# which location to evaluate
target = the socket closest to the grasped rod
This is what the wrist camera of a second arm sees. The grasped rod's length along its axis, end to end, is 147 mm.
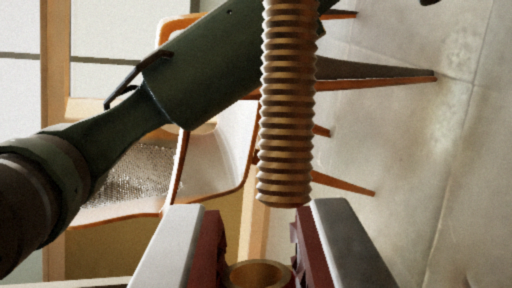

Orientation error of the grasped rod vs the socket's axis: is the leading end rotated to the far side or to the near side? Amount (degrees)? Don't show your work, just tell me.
12 degrees to the near side

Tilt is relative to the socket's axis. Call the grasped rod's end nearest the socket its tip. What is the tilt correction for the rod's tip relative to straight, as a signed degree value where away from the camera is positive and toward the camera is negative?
+12°

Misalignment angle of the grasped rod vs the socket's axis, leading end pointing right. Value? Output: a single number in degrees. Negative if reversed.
-4

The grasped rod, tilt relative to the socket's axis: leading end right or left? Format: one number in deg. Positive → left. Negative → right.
4

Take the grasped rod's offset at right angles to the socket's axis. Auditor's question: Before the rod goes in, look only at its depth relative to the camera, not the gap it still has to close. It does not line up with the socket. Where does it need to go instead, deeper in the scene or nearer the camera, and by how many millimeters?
Deeper in the scene, 3.6 mm
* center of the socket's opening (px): (256, 275)
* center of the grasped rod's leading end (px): (283, 205)
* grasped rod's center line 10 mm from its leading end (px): (286, 116)
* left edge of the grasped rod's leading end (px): (254, 204)
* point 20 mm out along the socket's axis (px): (248, 116)
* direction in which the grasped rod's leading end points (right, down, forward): [-0.04, 1.00, 0.04]
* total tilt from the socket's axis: 12 degrees
